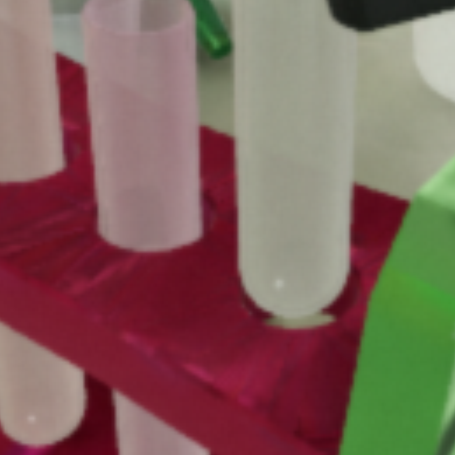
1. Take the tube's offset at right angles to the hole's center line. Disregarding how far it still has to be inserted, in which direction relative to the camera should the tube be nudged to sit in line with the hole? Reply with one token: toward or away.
away
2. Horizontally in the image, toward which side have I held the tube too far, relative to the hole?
The left.
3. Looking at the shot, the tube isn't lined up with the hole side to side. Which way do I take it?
Right
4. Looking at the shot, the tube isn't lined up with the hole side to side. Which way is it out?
Left
